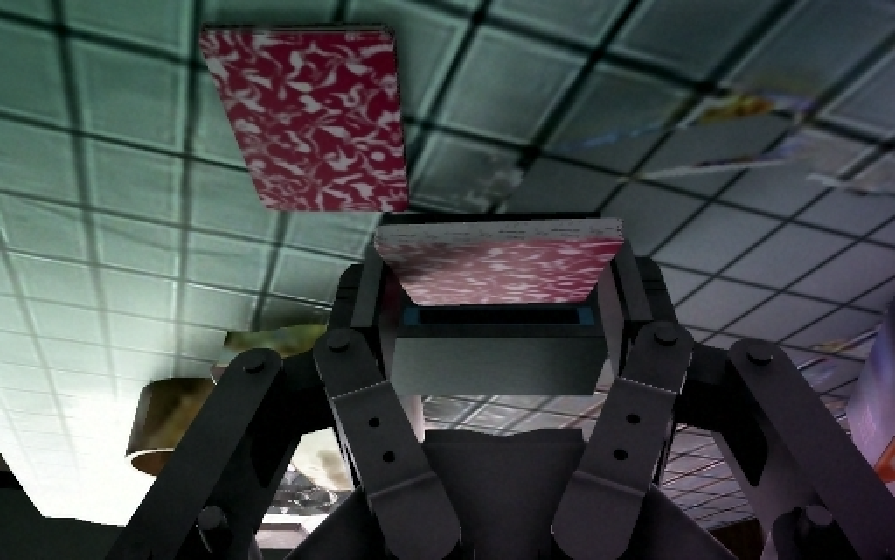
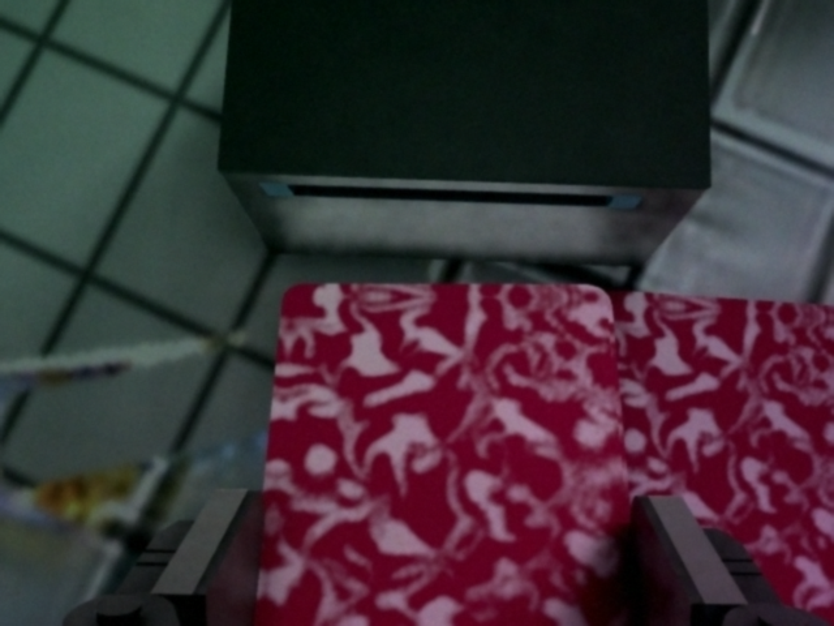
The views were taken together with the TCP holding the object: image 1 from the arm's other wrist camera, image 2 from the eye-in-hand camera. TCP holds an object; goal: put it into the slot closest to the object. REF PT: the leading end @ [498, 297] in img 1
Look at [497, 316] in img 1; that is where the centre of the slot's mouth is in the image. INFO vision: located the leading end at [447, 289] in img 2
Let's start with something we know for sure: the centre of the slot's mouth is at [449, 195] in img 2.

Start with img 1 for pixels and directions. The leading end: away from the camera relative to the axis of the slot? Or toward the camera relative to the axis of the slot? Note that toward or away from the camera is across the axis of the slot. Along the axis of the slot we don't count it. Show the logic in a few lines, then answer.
Img 1: leading end at [498, 297], slot at [497, 316]
Img 2: leading end at [447, 289], slot at [449, 195]
Let g be the gap along the axis, d the offset away from img 1's camera, and s the offset to the right in img 1
s ≈ -0.1 mm
In img 1 it looks 6.6 mm out along the axis: 0.46 g + 0.89 d = 6.6
In img 2 it looks 16.8 mm out along the axis: 0.95 g + 0.32 d - 0.02 s = 16.8
Solving: g = 18.4 mm, d = -2.1 mm
So: toward
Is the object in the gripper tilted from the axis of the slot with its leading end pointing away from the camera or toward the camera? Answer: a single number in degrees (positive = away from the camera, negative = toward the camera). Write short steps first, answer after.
If it were straight, the object would be seen about 29° from end-on
It's seen about 10° from end-on
Its tail end leans 29 - 10 = 19° toward the camera, so its leading end points away from the camera
So: 19
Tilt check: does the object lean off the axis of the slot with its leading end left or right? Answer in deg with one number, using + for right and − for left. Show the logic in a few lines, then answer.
Leading end at [498, 297]
50 mm back along its center line: [498, 266]
If it were straight, that would be at [501, 213]
The difference has a component of 1.4 px left
At about 3.54 px/mm, that's 1.4 / 3.54 = 0.4 mm
Its tail end leans asin(0.4 / 50) = 0° that way
So: 0
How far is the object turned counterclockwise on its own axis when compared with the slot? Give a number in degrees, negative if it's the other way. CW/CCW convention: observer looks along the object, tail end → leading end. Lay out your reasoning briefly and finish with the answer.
Across its leading end, its midline runs from [418, 299] to [579, 295]
Matched to the slot, that would run from [418, 298] to [579, 296]
So it's rolled about 1° counterclockwise
So: 1
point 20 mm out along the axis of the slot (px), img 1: [498, 289]
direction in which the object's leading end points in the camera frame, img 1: [0.07, 0.19, 0.98]
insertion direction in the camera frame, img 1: [0.04, 0.50, 0.86]
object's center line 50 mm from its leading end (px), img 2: [445, 564]
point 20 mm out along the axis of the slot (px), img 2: [445, 300]
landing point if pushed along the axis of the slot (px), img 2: [450, 192]
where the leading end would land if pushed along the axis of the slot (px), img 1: [497, 321]
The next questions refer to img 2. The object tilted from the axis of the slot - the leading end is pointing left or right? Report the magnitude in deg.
left, 1°
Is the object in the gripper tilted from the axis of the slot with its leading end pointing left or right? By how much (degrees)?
left, 1°
